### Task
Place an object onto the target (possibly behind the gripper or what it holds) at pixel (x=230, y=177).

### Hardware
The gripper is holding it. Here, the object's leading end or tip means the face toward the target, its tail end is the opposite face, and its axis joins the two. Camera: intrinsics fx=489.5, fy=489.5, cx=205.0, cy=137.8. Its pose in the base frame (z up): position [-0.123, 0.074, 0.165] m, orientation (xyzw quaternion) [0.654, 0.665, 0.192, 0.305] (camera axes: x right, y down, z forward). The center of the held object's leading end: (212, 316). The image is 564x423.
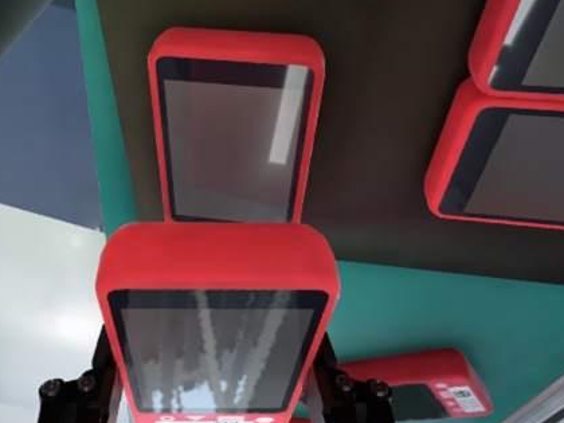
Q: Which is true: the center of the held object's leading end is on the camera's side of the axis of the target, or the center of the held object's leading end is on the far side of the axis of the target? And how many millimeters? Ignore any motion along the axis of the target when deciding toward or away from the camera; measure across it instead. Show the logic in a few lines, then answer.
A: Leading end at (212, 316), target at (230, 177)
Gap along the axis ≈ 54.3 mm
Pushed straight on, it lands at (230, 201)
Its miss has a component of 23.7 px away from the camera
Scale that way ≈ 1.58 px/mm
Offset = 23.7 / 1.58 = 15.0 mm
=> 15.0 mm to the far side
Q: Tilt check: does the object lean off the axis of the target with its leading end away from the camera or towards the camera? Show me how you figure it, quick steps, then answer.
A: If it were straight, the object would be seen about 62° from end-on
It's seen about 64° from end-on
Its tail end leans 64 - 62 = 2° away from the camera, so its leading end points towards the camera
=> Towards
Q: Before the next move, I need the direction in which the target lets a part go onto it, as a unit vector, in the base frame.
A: [0.00, 0.00, -1.00]
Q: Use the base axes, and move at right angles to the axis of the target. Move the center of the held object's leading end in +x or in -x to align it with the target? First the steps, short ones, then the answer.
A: Move right ≈ -1.5 mm, along [0.11, 0.99, 0.00]
Move away from the camera ≈ -14.9 mm, along [0.99, -0.11, 0.00]
x: -1.5 × 0.11 + -14.9 × 0.99 = -14.9 mm
=> -x
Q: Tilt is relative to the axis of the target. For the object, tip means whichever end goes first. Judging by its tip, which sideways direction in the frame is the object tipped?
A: Left
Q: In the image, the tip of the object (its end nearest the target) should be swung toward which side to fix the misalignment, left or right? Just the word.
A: right
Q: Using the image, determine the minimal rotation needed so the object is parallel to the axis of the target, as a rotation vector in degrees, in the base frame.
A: [9, -3, 0]
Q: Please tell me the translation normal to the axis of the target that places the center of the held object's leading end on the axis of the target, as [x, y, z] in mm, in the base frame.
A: [-15.0, 0.2, 0.0]
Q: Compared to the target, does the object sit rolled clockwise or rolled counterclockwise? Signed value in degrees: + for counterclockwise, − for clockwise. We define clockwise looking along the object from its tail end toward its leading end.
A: -2
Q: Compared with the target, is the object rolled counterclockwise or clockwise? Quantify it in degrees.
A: 2 degrees clockwise
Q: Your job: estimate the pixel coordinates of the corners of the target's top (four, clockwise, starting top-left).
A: (144, 47), (327, 59), (291, 269), (168, 254)
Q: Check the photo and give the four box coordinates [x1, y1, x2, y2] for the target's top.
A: [144, 47, 327, 269]
